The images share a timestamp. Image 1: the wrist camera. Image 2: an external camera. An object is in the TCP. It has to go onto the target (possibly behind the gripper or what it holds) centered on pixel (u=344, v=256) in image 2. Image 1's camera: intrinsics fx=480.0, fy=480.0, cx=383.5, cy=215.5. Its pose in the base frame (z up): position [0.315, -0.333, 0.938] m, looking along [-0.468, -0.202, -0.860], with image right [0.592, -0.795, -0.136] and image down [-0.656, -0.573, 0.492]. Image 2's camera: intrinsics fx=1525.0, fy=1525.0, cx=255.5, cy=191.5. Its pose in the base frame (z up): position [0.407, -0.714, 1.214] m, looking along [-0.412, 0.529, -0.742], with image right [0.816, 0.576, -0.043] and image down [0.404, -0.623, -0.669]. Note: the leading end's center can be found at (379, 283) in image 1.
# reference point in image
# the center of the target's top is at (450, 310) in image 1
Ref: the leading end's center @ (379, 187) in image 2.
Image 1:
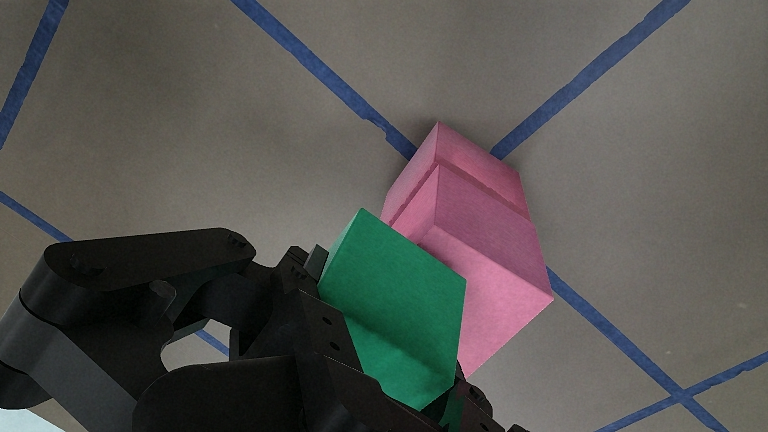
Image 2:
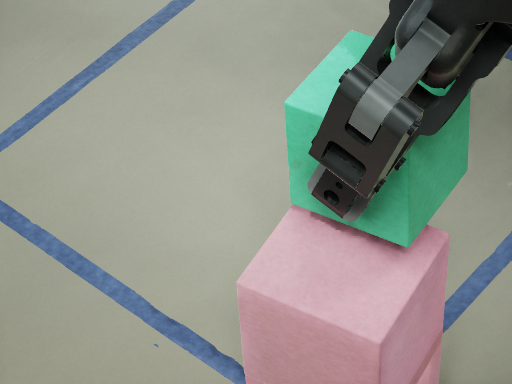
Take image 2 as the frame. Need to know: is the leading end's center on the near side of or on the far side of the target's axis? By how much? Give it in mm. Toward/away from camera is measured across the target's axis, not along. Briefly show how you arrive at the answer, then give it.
Image 2: leading end at (379, 187), target at (344, 256)
Image 1: leading end at (379, 283), target at (450, 310)
Let g be the gap along the axis, d the offset away from image 2's camera, and s the offset to the right in image 2
s ≈ 12.8 mm
In image 2 it looks 26.1 mm out along the axis: 0.64 g + 0.77 d - 0.01 s = 26.1
In image 1 it looks -27.8 mm across the axis (right is positive): -0.99 d + 0.13 s = -27.8
Solving: g = 5.2 mm, d = 29.8 mm
=> 29.8 mm to the far side
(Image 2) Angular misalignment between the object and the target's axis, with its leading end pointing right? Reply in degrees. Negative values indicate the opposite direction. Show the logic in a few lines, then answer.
Leading end at (379, 187)
10 mm back along its center line: (379, 167)
If it were straight, that would be at (380, 169)
The difference has a component of 0.7 px left
At about 2.71 px/mm, that's 0.7 / 2.71 = 0.3 mm
Its back end leans asin(0.3 / 10) = 2° that way, so its leading end points right
=> 2
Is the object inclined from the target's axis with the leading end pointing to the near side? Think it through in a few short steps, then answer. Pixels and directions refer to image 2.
If it were straight, the object would be seen about 42° from end-on
It's seen about 47° from end-on
Its back end leans 47 - 42 = 5° to the far side, so its leading end points to the near side
=> yes
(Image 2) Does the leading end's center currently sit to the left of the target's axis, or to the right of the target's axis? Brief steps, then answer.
Leading end at (379, 187), target at (344, 256)
Gap along the axis ≈ 5.4 mm
Pushed straight on, it lands at (379, 196)
Its miss has a component of 34.6 px right
Scale that way ≈ 2.7 px/mm
Offset = 34.6 / 2.7 = 12.8 mm
=> right
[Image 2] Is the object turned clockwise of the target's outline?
Yes.
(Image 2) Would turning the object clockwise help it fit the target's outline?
No.
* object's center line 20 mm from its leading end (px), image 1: (366, 317)
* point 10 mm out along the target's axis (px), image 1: (450, 327)
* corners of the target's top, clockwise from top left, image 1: (433, 224), (556, 299), (464, 381), (355, 320)
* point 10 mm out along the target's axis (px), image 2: (344, 239)
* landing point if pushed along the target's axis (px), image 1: (381, 274)
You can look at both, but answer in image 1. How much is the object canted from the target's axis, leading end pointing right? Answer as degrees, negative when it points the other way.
5
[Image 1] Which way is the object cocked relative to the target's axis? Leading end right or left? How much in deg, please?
5 deg right
